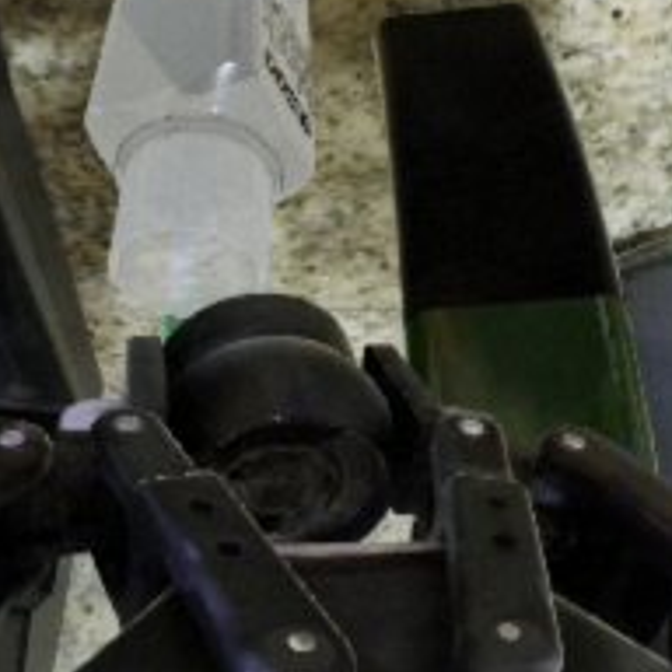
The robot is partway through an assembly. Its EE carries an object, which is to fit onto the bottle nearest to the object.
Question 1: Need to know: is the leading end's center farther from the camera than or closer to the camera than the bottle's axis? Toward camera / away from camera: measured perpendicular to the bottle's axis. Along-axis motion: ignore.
closer
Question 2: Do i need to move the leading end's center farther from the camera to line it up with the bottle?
yes
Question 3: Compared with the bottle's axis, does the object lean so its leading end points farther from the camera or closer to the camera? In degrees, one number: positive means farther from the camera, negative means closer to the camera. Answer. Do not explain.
23
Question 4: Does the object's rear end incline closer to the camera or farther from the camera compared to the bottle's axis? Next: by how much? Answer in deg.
23° closer
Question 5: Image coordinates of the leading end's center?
[253, 377]
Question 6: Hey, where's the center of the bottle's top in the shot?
[187, 276]
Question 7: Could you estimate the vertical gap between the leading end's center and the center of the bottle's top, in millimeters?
29.2
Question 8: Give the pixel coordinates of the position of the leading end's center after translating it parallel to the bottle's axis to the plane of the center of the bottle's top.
[259, 274]
